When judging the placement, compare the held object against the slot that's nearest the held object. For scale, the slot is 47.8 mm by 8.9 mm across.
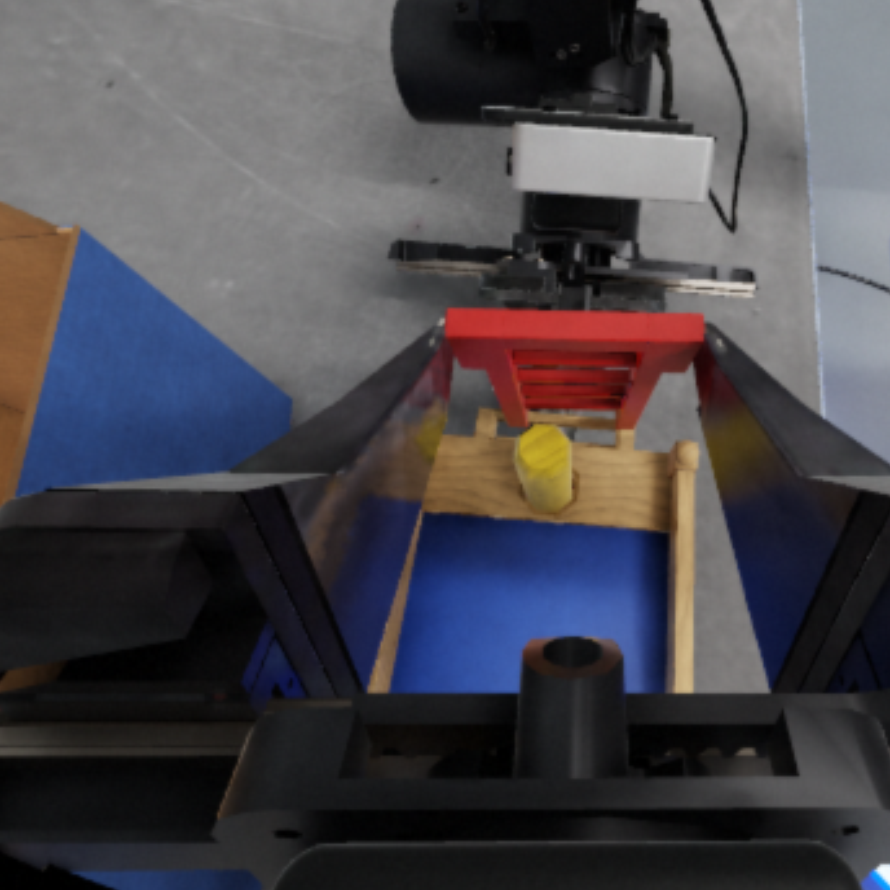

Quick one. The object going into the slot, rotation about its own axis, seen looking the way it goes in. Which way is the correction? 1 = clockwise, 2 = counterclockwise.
1

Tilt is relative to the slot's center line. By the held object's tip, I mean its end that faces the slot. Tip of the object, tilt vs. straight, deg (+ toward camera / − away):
-5°

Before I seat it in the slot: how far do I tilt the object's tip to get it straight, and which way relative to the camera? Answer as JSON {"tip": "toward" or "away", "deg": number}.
{"tip": "toward", "deg": 5}

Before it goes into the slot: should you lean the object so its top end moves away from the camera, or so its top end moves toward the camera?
away

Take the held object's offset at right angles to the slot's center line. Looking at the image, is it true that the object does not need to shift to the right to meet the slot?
Yes

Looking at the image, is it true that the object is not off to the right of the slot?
No

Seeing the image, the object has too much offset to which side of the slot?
The right
